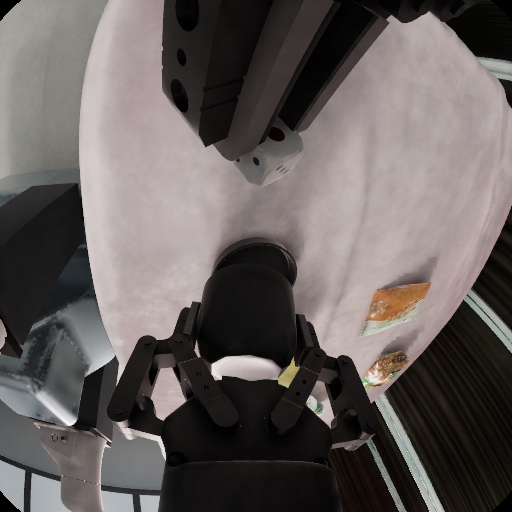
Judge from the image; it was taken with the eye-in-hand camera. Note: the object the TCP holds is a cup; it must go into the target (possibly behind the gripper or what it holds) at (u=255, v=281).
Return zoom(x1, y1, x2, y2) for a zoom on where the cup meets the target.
zoom(140, 210, 340, 410)
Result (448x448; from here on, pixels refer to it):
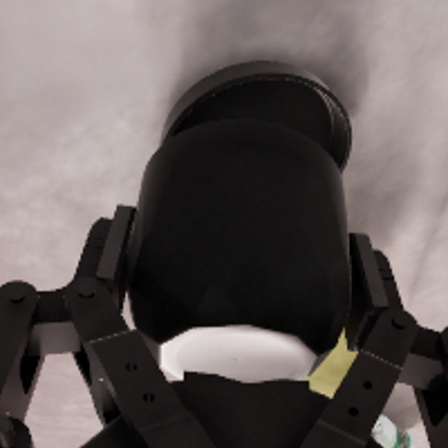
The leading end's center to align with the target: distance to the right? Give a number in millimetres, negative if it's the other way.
11.2
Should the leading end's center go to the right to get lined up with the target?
yes
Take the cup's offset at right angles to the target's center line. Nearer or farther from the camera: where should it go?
farther
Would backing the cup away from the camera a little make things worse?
No
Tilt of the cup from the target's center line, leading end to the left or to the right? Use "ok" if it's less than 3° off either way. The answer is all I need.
right
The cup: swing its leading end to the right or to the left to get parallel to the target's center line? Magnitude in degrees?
14° left
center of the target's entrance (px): [259, 160]
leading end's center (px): [242, 198]
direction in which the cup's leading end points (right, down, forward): [0.00, -0.59, 0.81]
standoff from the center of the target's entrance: 25.0 mm
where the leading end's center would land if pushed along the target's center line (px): [229, 157]
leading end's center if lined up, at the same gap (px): [274, 200]
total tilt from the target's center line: 14°
